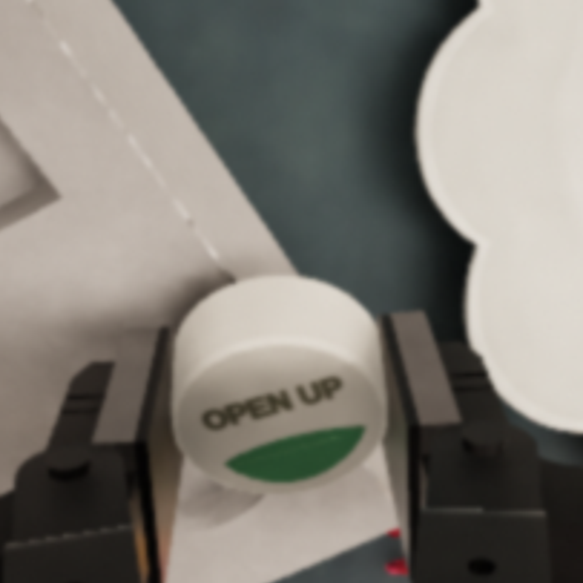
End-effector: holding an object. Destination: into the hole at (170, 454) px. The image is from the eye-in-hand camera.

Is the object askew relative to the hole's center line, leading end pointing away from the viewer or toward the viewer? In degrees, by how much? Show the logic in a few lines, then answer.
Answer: Leading end at (278, 357)
10 mm back along its center line: (279, 404)
If it were straight, that would be at (280, 400)
The difference has a component of 3.8 px away from the viewer
At about 5.42 px/mm, that's 3.8 / 5.42 = 0.7 mm
Its rear end leans asin(0.7 / 10) = 4° that way, so its leading end points toward the viewer
So: 4° toward

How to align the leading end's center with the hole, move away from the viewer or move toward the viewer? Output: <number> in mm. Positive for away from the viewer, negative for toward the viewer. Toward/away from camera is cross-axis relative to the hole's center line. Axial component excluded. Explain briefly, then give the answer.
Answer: Leading end at (278, 357), hole at (170, 454)
Gap along the axis ≈ 7.8 mm
Pushed straight in, it lands at (276, 326)
Its miss has a component of 127.9 px toward the viewer
Scale that way ≈ 4.85 px/mm
Offset = 127.9 / 4.85 = 26.4 mm
So: 26.4

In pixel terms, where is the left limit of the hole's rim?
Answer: (57, 453)

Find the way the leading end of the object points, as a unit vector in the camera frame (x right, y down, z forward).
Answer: [-0.06, -0.59, 0.81]

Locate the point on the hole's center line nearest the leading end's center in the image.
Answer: (168, 487)
